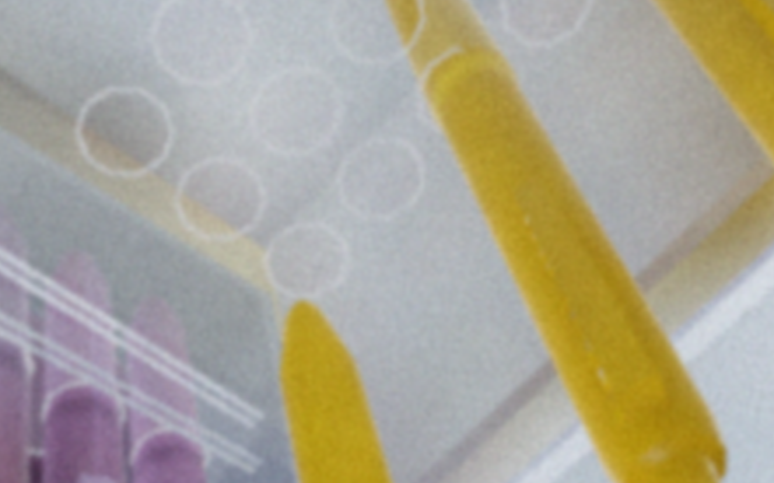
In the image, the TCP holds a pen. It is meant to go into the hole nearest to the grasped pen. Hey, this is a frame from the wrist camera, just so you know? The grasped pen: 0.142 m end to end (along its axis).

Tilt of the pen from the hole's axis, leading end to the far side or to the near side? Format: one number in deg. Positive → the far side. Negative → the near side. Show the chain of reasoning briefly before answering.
If it were straight, the pen would be seen about 33° from end-on
It's seen about 44° from end-on
Its rear end leans 44 - 33 = 11° to the far side, so its leading end points to the near side
=> -11
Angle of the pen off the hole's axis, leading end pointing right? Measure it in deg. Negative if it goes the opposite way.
-1
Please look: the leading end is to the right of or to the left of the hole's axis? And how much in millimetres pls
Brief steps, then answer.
Leading end at (301, 305), hole at (306, 260)
Gap along the axis ≈ 10.1 mm
Pushed straight in, it lands at (292, 267)
Its miss has a component of 14.7 px left
Scale that way ≈ 6.7 px/mm
Offset = 14.7 / 6.7 = 2.2 mm
=> 2.2 mm left
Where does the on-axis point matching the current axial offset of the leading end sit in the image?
(315, 297)
